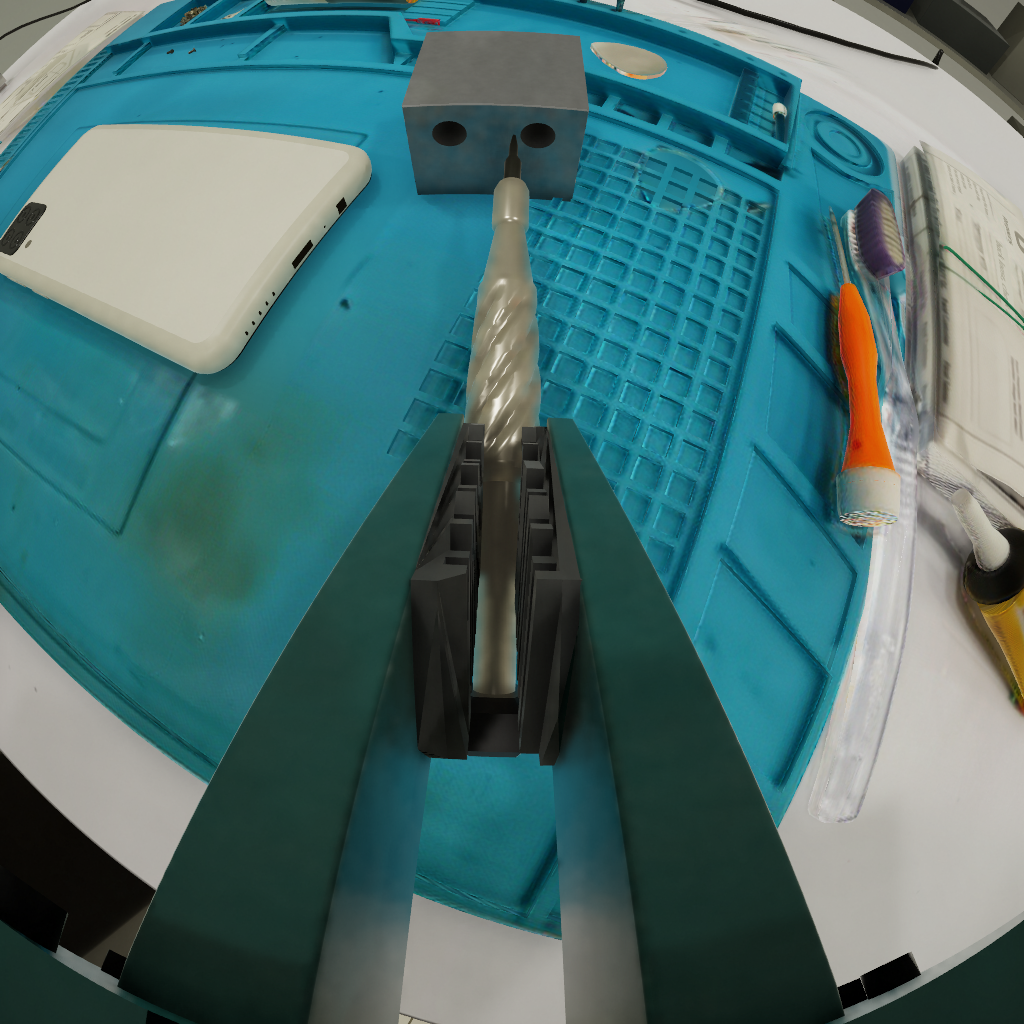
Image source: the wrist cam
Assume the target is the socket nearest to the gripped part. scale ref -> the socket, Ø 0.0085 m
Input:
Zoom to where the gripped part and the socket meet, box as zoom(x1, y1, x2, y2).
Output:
zoom(450, 60, 600, 210)
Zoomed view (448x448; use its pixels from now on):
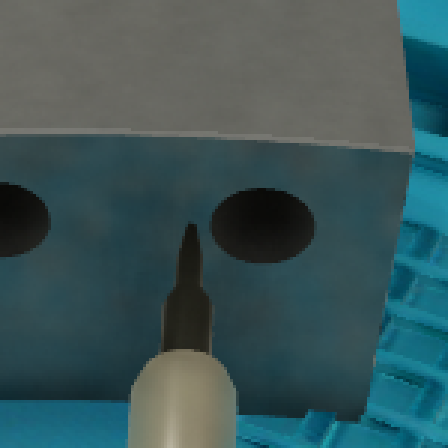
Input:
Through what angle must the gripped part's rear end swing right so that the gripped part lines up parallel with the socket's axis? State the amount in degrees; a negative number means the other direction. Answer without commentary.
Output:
0
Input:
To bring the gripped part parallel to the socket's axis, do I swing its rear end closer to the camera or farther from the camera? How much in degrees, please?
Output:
3° closer
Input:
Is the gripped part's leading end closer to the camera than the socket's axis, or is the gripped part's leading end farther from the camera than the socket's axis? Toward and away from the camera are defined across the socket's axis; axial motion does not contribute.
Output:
Closer
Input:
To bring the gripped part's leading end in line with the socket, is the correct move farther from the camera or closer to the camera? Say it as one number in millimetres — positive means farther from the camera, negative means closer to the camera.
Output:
2.1
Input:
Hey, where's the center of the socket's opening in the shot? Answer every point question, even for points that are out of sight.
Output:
(262, 226)
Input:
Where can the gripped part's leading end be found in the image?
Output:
(191, 226)
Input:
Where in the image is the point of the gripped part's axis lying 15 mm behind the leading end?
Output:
(186, 350)
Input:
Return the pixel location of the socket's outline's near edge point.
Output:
(264, 188)
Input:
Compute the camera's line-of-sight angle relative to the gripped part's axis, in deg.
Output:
41
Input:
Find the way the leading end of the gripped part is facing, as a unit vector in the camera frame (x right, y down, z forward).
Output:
[0.03, -0.99, 0.11]
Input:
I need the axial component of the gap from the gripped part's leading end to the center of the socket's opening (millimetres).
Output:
3.0
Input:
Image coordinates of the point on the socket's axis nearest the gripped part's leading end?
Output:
(262, 247)
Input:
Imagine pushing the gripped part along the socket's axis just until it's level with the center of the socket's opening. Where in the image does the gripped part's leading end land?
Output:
(192, 205)
